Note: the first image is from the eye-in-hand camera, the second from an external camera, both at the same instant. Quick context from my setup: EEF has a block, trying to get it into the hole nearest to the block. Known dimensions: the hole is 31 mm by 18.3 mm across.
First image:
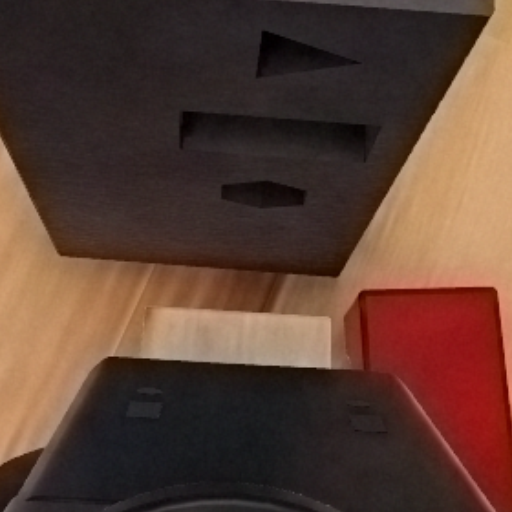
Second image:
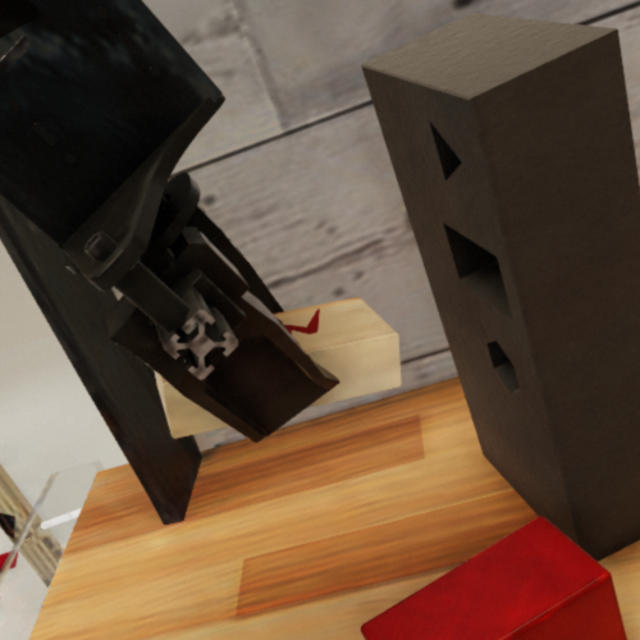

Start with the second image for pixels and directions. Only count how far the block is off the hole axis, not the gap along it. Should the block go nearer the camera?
Yes

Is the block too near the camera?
No

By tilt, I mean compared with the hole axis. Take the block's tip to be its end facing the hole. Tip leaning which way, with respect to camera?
Away from the camera.

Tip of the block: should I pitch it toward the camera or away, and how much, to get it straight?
Toward, 8°

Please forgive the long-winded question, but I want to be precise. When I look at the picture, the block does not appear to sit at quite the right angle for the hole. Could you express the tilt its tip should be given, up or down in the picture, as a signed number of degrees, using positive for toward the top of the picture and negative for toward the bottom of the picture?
+14°

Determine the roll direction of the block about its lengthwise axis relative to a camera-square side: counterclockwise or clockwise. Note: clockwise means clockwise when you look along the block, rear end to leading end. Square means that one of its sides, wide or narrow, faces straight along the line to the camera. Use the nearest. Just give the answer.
clockwise
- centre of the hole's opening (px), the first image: (276, 138)
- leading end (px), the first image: (235, 329)
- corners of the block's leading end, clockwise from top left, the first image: (145, 300), (330, 313), (320, 356), (147, 344)
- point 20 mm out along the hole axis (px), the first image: (268, 261)
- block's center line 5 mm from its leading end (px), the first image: (234, 358)
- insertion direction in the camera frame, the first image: [0.07, -0.94, 0.34]
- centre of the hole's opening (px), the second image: (476, 269)
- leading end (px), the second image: (381, 339)
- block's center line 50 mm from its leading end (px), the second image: (198, 375)
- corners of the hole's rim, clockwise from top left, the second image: (443, 222), (496, 257), (513, 320), (459, 280)
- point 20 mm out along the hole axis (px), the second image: (409, 302)
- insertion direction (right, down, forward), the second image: [0.89, -0.44, 0.07]
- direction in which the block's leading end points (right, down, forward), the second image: [0.95, -0.21, 0.22]
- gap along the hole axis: 29.4 mm
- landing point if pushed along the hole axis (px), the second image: (477, 292)
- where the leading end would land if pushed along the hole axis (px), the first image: (247, 153)
